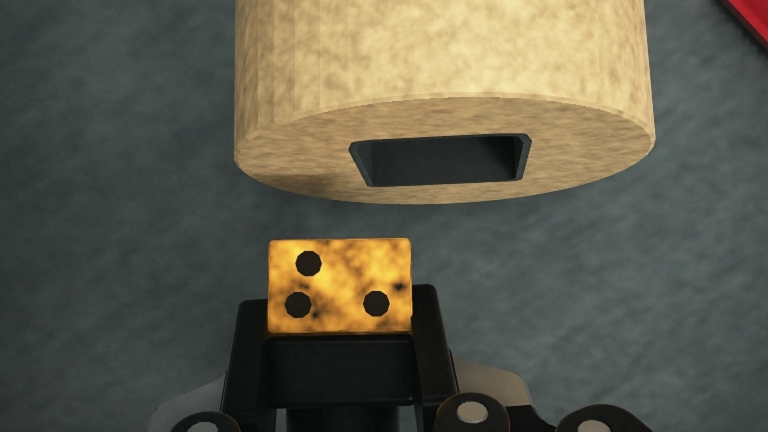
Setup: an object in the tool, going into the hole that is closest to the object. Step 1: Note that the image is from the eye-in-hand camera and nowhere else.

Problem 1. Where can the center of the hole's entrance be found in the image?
(441, 162)
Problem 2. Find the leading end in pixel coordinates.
(341, 251)
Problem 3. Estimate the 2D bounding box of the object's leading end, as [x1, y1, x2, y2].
[267, 236, 410, 262]
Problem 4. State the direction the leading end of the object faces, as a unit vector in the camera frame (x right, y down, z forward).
[-0.02, -0.98, 0.19]
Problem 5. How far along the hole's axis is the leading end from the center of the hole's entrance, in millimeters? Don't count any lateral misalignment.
19.1 mm
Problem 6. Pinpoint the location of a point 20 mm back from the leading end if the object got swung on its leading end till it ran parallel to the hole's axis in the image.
(342, 345)
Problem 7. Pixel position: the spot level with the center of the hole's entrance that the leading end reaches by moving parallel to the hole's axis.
(340, 164)
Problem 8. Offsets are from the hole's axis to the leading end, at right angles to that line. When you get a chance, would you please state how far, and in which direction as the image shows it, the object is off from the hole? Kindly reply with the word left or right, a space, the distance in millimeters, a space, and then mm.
left 22.1 mm
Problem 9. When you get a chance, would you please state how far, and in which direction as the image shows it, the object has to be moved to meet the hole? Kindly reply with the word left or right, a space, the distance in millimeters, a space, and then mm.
right 22.1 mm
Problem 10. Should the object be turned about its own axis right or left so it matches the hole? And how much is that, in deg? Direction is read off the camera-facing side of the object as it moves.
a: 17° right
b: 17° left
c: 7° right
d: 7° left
d
